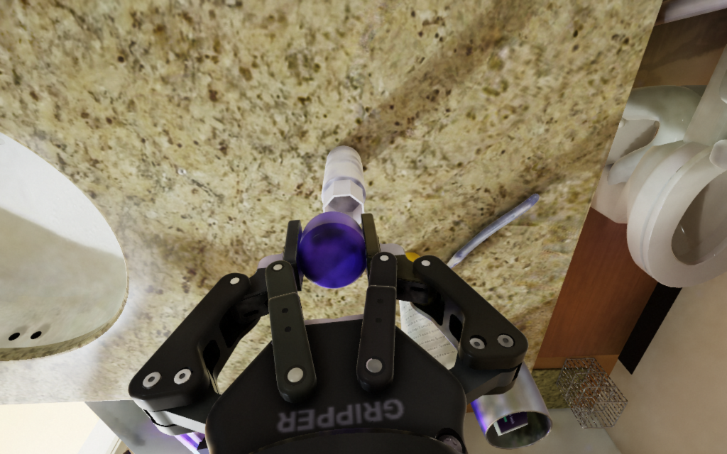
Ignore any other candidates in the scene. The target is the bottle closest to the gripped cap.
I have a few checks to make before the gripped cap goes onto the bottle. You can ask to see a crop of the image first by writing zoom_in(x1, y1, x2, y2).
zoom_in(270, 140, 420, 290)
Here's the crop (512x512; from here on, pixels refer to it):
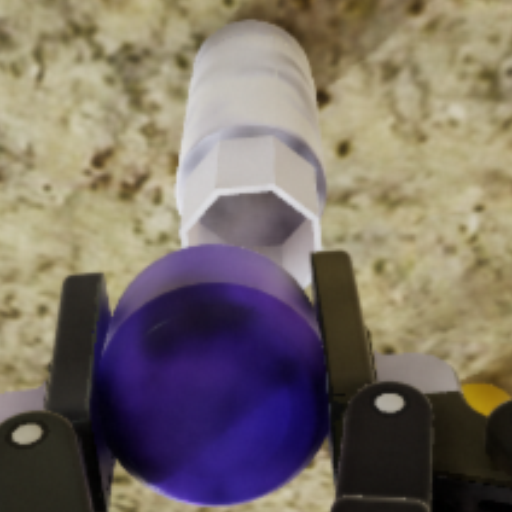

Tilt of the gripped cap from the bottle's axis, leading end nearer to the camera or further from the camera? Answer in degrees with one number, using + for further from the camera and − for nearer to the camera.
14

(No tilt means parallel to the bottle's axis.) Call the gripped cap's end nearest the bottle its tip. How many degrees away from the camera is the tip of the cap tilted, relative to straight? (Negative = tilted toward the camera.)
14°

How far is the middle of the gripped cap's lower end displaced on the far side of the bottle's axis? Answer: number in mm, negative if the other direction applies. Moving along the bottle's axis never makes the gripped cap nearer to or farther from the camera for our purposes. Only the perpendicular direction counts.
-5.5

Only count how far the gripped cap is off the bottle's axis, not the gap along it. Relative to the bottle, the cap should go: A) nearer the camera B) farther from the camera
B

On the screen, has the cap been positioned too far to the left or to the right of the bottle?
It has been positioned too far to the left.
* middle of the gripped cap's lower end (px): (215, 342)
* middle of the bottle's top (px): (252, 249)
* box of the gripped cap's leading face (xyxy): [110, 242, 318, 438]
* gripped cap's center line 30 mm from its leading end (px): (210, 406)
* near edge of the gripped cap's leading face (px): (218, 241)
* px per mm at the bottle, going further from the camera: 4.2
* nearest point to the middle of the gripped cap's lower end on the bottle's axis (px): (250, 370)
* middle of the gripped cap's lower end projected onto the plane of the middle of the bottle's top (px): (223, 224)
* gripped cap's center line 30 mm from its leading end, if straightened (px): (208, 447)
